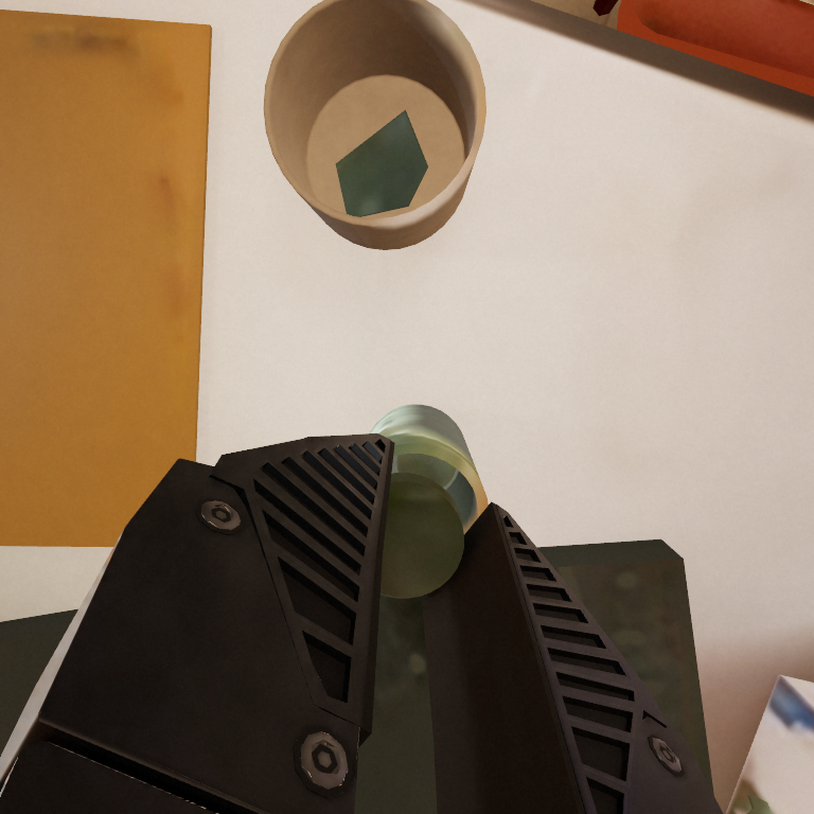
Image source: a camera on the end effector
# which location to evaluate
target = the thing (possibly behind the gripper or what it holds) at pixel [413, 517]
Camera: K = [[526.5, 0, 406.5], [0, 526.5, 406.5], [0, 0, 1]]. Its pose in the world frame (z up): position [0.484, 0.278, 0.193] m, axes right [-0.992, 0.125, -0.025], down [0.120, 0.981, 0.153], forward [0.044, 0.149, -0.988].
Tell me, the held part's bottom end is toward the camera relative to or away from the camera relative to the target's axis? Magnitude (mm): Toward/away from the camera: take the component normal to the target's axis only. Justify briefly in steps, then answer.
Leading end at x=402, y=528, target at x=413, y=517
Gap along the axis ≈ 16.0 mm
Pushed straight in, it lands at x=405, y=504
Its miss has a component of 12.5 px toward the camera
Scale that way ≈ 3.83 px/mm
Offset = 12.5 / 3.83 = 3.3 mm
Answer: toward, 3.3 mm
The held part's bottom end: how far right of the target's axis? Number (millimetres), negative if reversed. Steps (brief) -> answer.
Leading end at x=402, y=528, target at x=413, y=517
Gap along the axis ≈ 16.0 mm
Pushed straight in, it lands at x=405, y=504
Its miss has a component of 9.5 px left
Scale that way ≈ 4.0 px/mm
Offset = 9.5 / 4.0 = 2.4 mm
Answer: -2.4
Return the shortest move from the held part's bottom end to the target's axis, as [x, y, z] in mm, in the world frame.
[-1.7, 3.6, 0.0]
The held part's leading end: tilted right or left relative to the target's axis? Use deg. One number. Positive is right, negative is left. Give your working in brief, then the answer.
Leading end at x=402, y=528
10 mm back along its center line: x=400, y=549
If it were straight, that would be at x=401, y=547
The difference has a component of 0.3 px left
At about 4.98 px/mm, that's 0.3 / 4.98 = 0.1 mm
Its tail end leans asin(0.1 / 10) = 1° that way, so its leading end points right
Answer: 1
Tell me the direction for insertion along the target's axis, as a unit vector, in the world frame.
[0.00, 0.00, -1.00]
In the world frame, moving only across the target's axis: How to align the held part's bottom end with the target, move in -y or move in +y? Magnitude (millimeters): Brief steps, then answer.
Move right ≈ 2.4 mm, along [-0.98, 0.18, 0.00]
Move away from the camera ≈ 3.3 mm, along [0.18, 0.98, 0.00]
y: 2.4 × 0.18 + 3.3 × 0.98 = 3.7 mm
Answer: +y, 3.7 mm
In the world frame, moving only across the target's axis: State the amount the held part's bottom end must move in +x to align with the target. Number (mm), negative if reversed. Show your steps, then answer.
Move right ≈ 2.4 mm, along [-0.98, 0.18, 0.00]
Move away from the camera ≈ 3.3 mm, along [0.18, 0.98, 0.00]
x: 2.4 × -0.98 + 3.3 × 0.18 = -1.8 mm
Answer: -1.8
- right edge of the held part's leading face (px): x=462, y=532
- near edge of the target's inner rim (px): x=417, y=452
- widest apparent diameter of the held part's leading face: 118 px
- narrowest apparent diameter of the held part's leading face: 111 px
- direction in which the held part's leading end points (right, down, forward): [0.03, -0.18, 0.98]
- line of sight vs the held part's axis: 24°
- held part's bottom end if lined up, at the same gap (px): x=412, y=543
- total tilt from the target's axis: 2°
